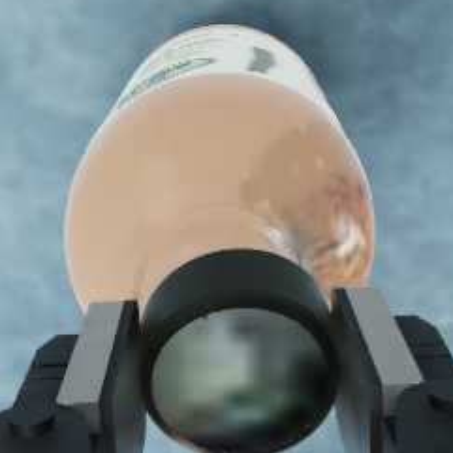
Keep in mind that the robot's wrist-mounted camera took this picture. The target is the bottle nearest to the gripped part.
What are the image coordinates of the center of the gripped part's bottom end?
(237, 328)
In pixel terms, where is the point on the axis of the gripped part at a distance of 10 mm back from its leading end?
(237, 365)
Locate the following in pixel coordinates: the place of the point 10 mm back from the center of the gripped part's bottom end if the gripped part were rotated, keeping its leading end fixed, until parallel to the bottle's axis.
(237, 353)
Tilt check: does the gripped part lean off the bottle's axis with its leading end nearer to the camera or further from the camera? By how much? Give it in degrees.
12 deg nearer
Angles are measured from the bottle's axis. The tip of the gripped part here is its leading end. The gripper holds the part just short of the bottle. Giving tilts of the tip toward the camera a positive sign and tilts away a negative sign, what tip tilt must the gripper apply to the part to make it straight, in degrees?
-12°
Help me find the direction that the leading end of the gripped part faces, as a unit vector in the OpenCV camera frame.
[-0.01, -0.42, 0.91]
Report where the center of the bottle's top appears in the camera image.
(217, 314)
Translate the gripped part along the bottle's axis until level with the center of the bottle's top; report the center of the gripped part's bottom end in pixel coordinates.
(236, 311)
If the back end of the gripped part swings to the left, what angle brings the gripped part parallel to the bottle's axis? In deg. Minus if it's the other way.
0
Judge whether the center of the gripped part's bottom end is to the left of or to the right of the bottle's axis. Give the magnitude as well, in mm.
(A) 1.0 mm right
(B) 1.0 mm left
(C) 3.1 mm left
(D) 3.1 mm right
D
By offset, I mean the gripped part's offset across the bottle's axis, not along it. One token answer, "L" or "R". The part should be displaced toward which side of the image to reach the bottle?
L
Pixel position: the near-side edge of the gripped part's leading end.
(238, 243)
